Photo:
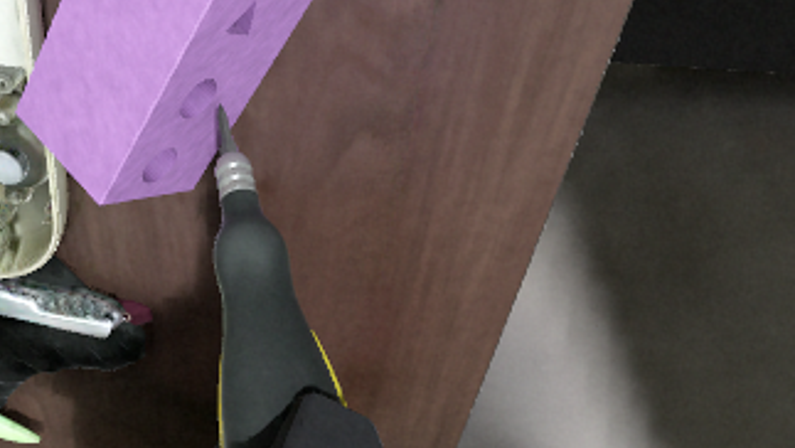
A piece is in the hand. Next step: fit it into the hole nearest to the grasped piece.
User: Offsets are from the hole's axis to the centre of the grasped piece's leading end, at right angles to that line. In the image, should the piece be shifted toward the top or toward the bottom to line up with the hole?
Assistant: Toward the bottom

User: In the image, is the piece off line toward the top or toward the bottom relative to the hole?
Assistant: Toward the top

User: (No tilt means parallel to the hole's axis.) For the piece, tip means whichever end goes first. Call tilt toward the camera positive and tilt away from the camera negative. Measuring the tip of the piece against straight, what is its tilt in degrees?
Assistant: -19°

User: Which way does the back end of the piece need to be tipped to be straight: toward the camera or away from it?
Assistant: The back end needs to be tipped away from the camera.

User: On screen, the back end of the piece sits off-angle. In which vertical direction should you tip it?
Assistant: Up
